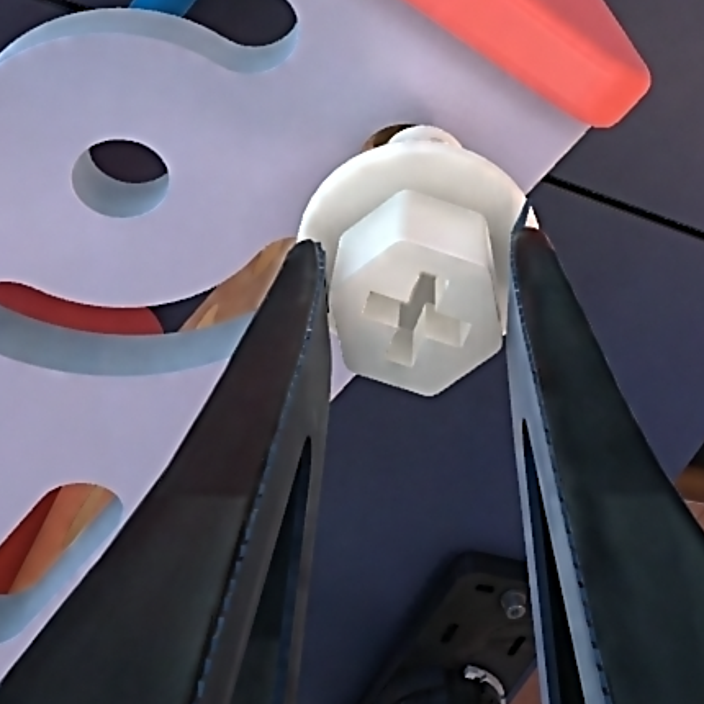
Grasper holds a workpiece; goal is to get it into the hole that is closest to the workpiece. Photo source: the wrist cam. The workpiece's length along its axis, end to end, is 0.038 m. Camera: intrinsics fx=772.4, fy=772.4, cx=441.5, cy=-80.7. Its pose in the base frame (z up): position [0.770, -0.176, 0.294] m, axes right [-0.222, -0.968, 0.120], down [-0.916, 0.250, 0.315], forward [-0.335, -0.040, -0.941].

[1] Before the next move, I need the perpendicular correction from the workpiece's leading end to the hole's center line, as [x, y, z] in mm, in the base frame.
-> [-3.2, 3.9, 0.0]

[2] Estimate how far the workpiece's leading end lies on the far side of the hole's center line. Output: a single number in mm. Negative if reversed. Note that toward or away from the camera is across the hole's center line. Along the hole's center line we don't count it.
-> -3.6

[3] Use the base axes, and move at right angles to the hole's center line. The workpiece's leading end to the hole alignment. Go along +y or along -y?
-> +y

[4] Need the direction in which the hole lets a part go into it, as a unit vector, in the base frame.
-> [0.00, 0.00, -1.00]

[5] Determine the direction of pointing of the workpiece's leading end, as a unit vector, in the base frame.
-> [-0.13, -0.09, -0.99]

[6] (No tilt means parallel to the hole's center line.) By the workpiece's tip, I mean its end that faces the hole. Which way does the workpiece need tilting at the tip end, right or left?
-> Left

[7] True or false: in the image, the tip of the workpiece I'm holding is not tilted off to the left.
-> True

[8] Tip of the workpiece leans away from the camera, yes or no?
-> Yes

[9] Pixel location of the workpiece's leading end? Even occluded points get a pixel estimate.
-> [421, 157]

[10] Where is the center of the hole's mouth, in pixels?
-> [402, 163]

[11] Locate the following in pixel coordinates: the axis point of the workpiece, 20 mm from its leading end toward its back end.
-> [417, 229]

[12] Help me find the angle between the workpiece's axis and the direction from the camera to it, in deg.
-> 30

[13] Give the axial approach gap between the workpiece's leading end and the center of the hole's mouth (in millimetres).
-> 4.4

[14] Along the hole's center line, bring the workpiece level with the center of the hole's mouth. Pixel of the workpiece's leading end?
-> [419, 142]
